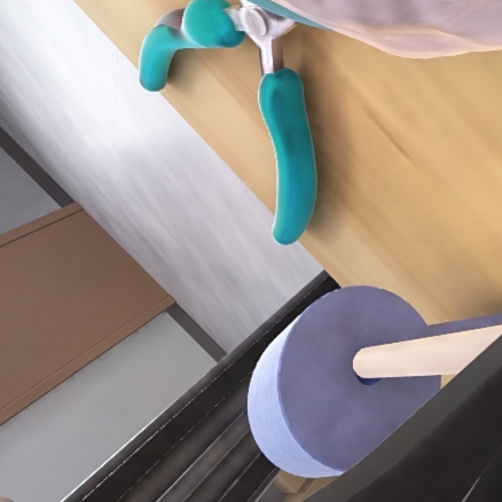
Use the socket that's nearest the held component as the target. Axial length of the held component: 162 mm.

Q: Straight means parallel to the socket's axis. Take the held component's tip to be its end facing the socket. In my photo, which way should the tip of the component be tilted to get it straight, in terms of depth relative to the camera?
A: Toward the camera
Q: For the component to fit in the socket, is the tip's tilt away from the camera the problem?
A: Yes
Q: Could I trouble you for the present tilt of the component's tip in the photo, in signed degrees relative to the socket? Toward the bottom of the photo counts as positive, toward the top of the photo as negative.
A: -9°
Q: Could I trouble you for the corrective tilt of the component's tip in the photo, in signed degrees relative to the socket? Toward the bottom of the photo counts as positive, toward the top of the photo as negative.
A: +9°
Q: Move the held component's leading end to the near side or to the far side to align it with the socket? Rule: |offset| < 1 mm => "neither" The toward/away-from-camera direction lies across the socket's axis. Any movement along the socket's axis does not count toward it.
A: Far side
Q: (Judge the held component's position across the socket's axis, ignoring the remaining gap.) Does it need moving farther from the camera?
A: Yes.
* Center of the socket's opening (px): (369, 368)
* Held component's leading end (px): (361, 363)
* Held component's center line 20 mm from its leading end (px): (396, 358)
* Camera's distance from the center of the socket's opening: 13.9 cm
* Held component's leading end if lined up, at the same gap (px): (383, 361)
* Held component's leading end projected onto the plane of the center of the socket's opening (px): (348, 370)
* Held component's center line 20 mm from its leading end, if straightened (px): (394, 345)
